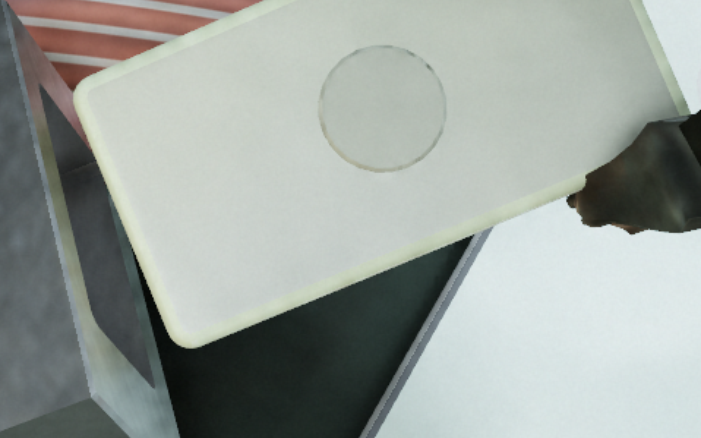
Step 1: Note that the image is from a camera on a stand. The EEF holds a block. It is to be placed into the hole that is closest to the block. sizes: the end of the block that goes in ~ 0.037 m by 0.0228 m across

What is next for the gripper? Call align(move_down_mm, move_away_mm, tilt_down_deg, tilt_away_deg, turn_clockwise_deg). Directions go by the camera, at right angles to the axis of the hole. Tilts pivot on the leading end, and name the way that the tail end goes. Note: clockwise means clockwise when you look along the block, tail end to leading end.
align(0.3, 0.4, 1, -8, 29)
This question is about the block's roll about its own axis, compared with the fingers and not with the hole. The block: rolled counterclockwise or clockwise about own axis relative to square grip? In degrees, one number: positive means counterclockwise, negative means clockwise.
12.9
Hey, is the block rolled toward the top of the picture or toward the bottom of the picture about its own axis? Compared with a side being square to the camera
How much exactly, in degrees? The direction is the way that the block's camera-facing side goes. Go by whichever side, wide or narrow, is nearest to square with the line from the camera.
up, 3.5 deg
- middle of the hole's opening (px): (96, 234)
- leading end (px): (123, 222)
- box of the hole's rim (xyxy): [36, 77, 157, 393]
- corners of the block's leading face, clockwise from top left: (65, 87), (80, 106), (176, 346), (171, 351)
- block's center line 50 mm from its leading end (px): (477, 79)
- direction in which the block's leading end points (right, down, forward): [-0.93, 0.37, 0.01]
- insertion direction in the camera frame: [-0.92, 0.36, 0.16]
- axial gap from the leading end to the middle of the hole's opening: 4.0 mm
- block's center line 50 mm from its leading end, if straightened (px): (485, 81)
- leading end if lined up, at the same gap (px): (124, 223)
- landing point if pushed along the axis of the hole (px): (95, 233)
